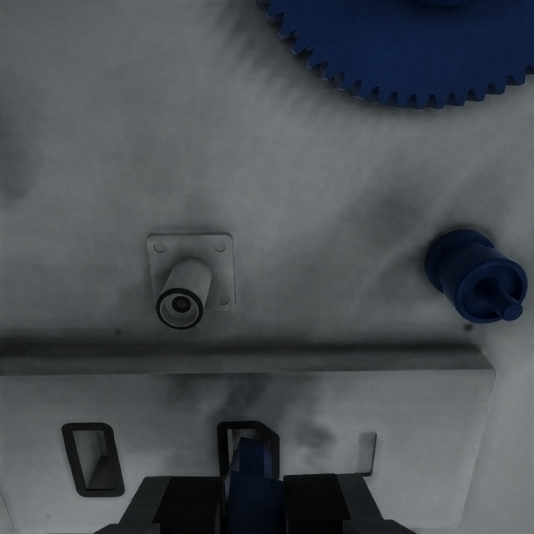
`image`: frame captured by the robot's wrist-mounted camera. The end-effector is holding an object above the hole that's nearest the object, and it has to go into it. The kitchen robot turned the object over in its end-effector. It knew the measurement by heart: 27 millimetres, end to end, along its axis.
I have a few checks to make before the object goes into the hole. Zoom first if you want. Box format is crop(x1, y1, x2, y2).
crop(170, 364, 340, 534)
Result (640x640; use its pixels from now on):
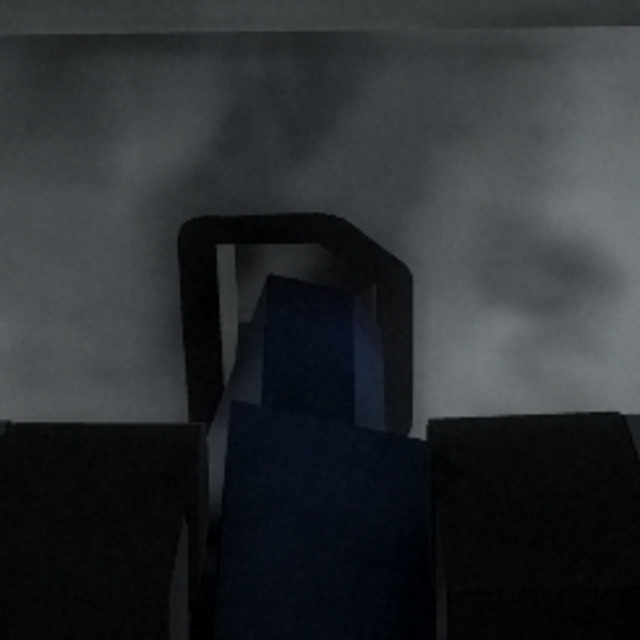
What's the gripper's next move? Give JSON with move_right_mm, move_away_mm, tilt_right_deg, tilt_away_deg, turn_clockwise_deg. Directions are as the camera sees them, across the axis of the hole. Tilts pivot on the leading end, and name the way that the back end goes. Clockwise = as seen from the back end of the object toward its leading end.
{"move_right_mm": 0.4, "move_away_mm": -0.4, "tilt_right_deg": 0, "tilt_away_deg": 0, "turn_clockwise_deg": 0}
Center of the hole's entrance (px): (298, 355)
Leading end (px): (291, 390)
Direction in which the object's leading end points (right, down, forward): [-0.01, -0.40, 0.91]
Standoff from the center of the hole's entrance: 2.2 mm
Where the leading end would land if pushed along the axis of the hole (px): (292, 360)
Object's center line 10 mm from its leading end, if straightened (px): (285, 537)
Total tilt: 0°
